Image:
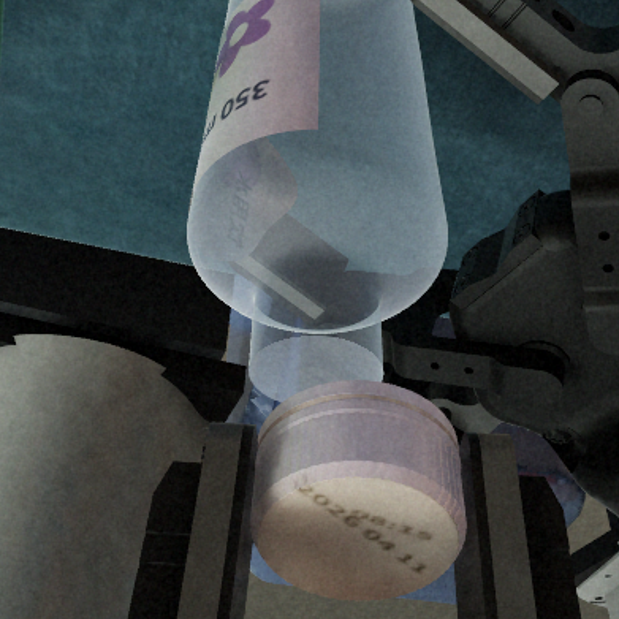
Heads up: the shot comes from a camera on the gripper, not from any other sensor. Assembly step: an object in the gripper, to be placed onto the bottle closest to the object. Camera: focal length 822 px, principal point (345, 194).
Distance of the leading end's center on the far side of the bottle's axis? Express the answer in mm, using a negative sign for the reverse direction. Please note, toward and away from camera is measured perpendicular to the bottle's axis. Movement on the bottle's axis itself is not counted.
-7
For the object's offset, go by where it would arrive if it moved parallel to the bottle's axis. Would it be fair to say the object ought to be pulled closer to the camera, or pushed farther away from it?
pushed
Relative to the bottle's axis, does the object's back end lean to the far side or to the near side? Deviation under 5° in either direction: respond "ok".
Near side
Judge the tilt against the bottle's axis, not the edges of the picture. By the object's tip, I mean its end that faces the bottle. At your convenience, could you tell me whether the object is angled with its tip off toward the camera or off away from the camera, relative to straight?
Away
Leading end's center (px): (357, 451)
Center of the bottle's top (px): (316, 374)
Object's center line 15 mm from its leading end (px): (356, 532)
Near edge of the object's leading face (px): (360, 378)
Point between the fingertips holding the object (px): (356, 491)
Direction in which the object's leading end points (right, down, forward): [0.02, -0.54, 0.84]
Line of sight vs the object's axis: 50°
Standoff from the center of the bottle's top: 19 mm
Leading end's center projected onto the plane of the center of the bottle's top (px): (356, 353)
